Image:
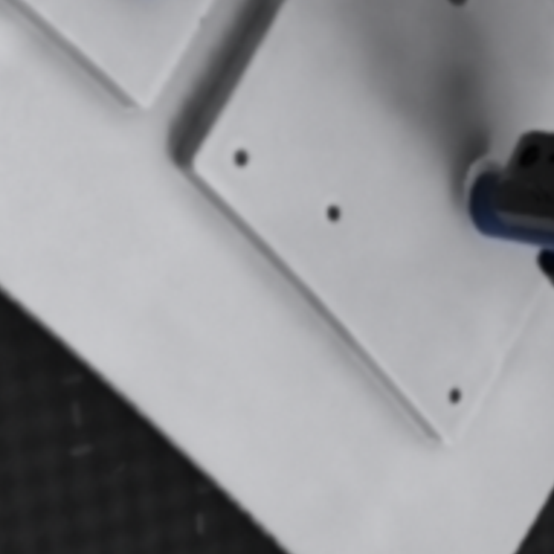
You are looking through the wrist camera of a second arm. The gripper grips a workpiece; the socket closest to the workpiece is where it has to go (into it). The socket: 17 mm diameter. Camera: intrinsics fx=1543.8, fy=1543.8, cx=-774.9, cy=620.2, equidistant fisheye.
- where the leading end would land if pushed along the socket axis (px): [479, 201]
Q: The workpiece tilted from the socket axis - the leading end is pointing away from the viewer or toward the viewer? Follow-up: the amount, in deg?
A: away, 0.4°
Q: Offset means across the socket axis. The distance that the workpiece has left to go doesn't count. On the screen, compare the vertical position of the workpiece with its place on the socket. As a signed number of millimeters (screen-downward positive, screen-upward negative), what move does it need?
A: -3 mm
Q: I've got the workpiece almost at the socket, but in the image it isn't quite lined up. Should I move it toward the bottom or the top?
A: top
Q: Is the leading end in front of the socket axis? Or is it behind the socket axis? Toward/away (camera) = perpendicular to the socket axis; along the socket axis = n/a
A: in front
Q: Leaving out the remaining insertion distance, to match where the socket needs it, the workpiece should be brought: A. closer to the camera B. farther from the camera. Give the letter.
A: B
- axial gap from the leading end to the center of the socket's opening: 4 mm
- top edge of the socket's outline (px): [489, 156]
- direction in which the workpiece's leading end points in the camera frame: [0.03, -0.32, 0.95]
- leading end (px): [490, 203]
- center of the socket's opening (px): [488, 191]
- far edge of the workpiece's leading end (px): [511, 206]
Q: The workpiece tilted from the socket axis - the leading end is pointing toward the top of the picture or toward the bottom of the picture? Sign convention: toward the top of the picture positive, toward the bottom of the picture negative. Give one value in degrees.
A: -0.1
